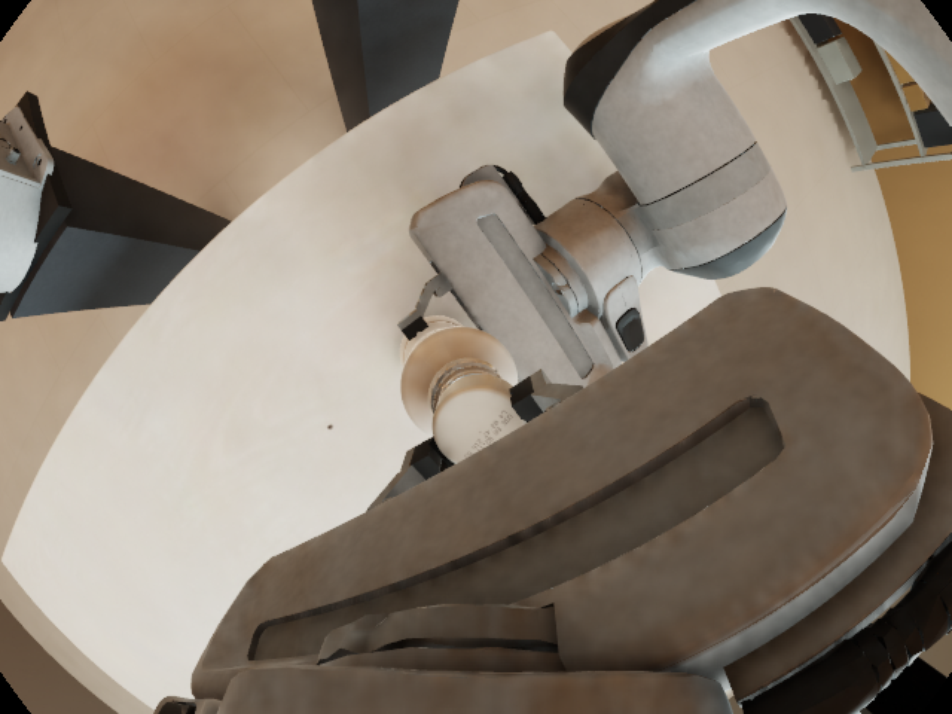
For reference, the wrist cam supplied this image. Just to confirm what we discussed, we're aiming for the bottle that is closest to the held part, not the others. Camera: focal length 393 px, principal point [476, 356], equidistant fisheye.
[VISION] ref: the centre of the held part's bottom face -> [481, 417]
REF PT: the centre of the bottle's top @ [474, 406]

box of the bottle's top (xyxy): [438, 371, 509, 440]
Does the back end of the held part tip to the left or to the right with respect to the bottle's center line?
left
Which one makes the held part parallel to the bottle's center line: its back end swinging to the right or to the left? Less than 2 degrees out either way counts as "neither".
right
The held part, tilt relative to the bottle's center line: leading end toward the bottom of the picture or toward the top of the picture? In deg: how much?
up, 8 degrees
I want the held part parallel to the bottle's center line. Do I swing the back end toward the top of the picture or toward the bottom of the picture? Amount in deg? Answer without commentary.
up, 8 degrees
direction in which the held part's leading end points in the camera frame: [0.07, -0.29, 0.95]
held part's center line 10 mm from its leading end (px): [480, 428]
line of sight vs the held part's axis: 26 degrees
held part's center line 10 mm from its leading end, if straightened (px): [486, 425]
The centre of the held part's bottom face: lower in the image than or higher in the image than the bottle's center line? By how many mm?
higher, 0.4 mm
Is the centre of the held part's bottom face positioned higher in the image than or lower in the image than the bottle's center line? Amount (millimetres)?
higher, 0.4 mm
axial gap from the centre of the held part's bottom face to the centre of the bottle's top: 17.2 mm
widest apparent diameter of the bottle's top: 72 px
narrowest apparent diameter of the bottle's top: 67 px
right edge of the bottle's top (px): [509, 404]
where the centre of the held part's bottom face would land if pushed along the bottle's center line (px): [473, 406]
